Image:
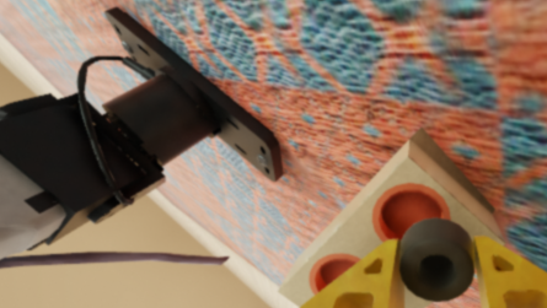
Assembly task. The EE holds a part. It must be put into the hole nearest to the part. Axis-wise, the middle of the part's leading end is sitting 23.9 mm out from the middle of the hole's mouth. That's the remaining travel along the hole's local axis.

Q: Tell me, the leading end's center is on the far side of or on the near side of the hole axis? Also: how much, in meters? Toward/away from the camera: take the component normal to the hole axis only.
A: Near side, 0.0001 m
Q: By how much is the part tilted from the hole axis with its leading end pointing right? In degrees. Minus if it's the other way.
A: 3
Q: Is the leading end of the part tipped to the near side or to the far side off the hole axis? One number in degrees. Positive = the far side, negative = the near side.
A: 2
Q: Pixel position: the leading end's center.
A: (436, 249)
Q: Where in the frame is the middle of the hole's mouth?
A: (410, 219)
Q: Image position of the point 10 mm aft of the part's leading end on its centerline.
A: (436, 265)
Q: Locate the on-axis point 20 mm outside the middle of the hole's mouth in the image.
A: (409, 244)
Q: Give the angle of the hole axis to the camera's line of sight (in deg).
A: 27°
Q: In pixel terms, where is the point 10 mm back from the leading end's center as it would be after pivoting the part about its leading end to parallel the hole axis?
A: (438, 266)
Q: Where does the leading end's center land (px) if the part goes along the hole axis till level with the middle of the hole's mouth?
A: (433, 219)
